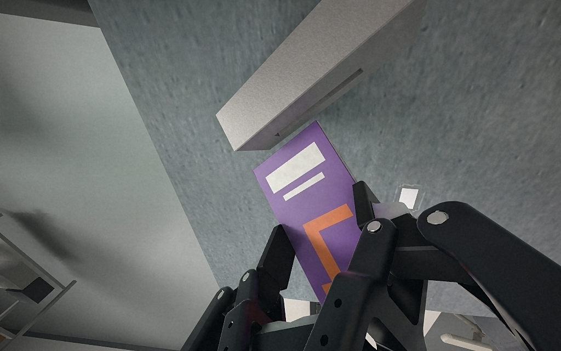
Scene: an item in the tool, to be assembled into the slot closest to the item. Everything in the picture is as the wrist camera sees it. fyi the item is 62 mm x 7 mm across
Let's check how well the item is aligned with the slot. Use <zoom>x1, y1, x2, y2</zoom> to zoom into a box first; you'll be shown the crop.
<zoom>130, 11, 470, 351</zoom>
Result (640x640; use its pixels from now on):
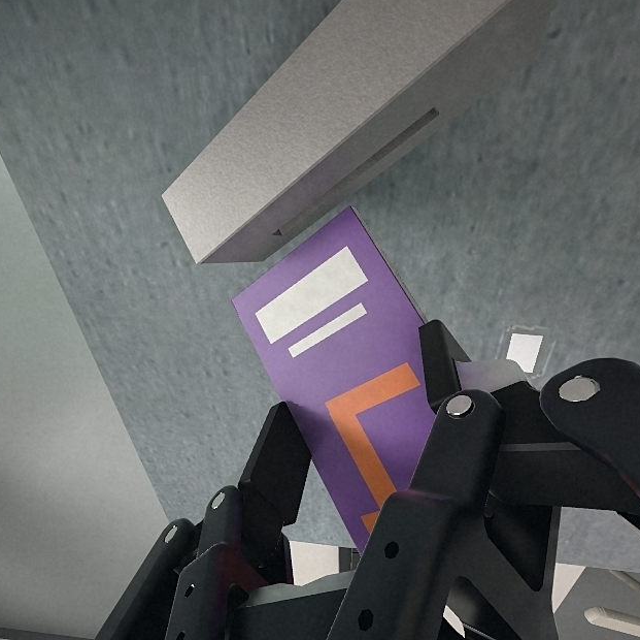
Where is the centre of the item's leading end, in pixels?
[288, 258]
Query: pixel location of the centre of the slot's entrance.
[346, 180]
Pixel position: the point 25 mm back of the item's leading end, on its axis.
[319, 314]
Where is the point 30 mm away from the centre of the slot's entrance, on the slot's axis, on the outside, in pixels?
[393, 259]
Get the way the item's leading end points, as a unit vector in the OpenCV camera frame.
[-0.47, -0.86, 0.21]
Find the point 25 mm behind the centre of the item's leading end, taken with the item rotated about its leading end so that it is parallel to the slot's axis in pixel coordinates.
[319, 315]
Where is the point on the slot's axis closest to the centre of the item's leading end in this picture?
[358, 200]
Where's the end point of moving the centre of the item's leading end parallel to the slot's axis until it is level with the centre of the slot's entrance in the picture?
[278, 241]
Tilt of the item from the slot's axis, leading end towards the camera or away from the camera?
away
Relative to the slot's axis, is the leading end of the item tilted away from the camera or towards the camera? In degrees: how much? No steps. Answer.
away, 5°
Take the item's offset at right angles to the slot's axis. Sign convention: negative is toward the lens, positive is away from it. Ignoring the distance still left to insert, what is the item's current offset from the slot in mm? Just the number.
17.1
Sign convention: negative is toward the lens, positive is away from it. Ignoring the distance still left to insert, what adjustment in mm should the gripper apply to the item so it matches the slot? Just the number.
-17.1
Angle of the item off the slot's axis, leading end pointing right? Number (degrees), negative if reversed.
-1
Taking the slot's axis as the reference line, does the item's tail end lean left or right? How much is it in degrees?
right, 1°
